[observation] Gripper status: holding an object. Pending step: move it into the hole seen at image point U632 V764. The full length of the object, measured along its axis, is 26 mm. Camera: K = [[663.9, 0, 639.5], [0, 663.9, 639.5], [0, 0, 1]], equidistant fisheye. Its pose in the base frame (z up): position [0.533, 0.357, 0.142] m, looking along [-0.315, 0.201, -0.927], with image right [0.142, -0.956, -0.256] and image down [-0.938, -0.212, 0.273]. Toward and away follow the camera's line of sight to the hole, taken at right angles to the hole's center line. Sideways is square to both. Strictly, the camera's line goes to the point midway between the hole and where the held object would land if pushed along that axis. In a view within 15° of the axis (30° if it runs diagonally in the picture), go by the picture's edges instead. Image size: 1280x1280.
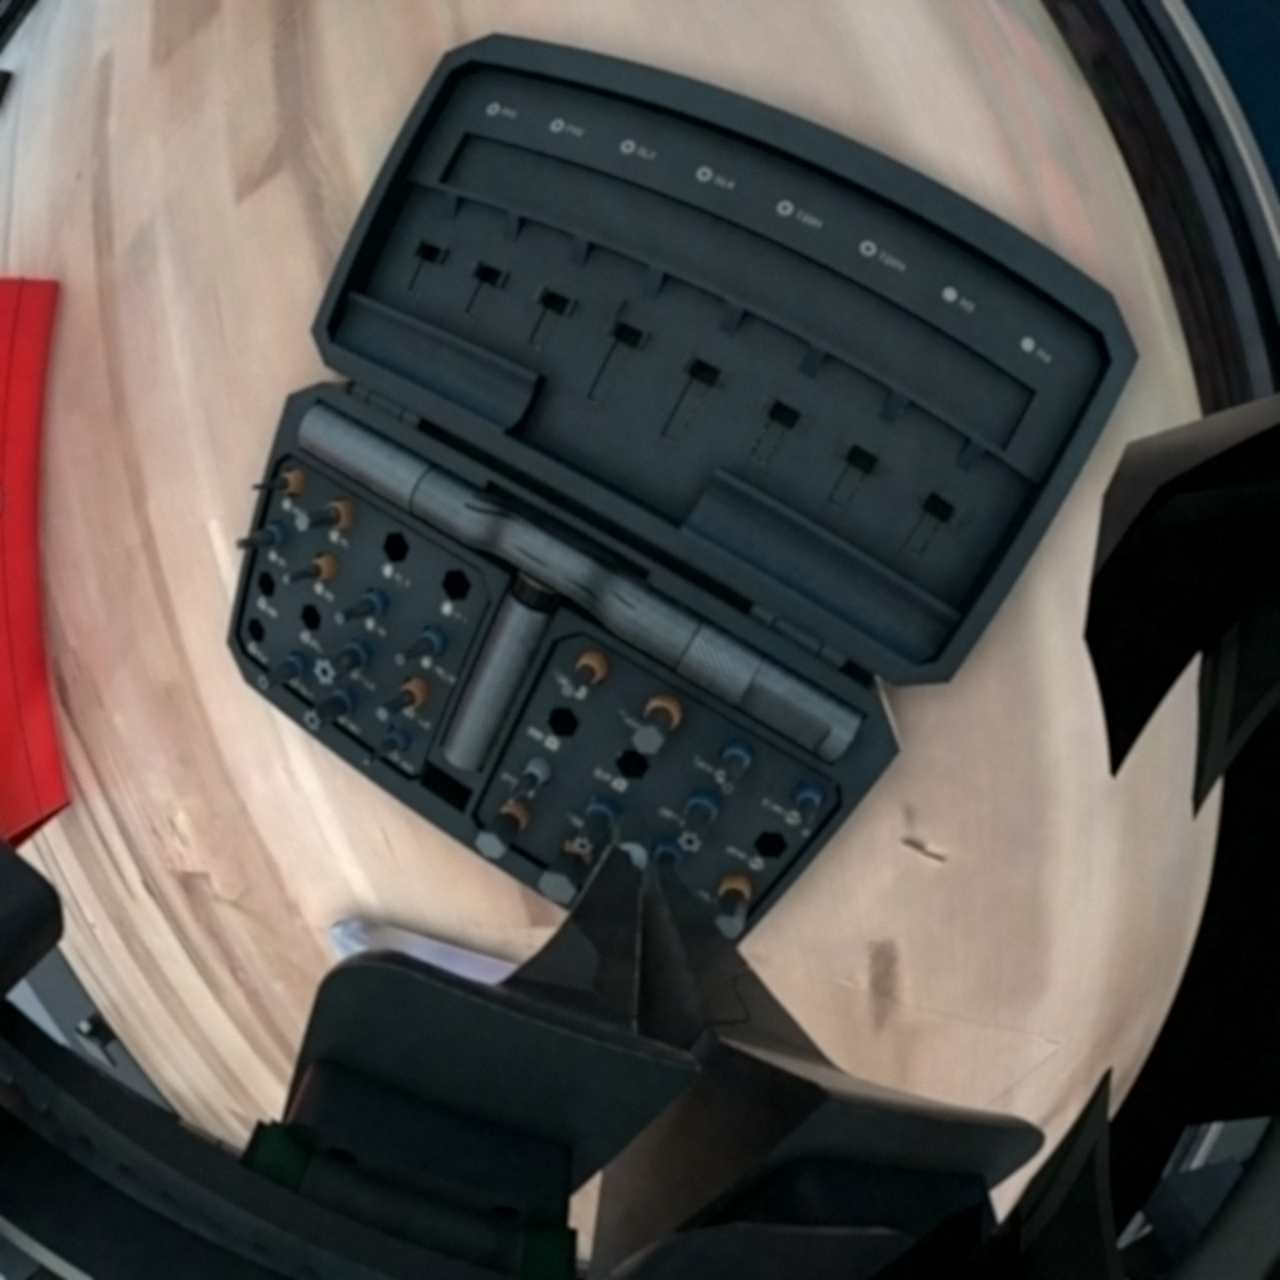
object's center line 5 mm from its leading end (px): [630, 840]
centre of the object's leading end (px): [631, 825]
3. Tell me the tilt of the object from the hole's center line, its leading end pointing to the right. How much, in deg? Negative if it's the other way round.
-14.8
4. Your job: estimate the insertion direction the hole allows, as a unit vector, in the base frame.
[0.00, 0.00, -1.00]
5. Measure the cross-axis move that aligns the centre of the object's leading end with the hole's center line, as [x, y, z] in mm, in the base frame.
[3.7, 5.1, 0.0]
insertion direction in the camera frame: [0.26, -0.27, 0.93]
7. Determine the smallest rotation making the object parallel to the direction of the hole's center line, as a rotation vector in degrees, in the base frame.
[-15, 3, 0]
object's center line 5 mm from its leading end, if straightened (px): [624, 838]
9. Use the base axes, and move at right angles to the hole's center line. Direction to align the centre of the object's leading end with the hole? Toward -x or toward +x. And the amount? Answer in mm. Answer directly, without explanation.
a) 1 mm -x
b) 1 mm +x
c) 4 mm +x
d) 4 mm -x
c
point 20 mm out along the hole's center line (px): [605, 809]
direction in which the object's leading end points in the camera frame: [0.01, -0.36, 0.93]
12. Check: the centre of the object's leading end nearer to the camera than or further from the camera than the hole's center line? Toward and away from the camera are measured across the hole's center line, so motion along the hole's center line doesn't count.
further
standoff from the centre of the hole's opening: 17 mm
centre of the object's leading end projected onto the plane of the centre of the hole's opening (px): [652, 784]
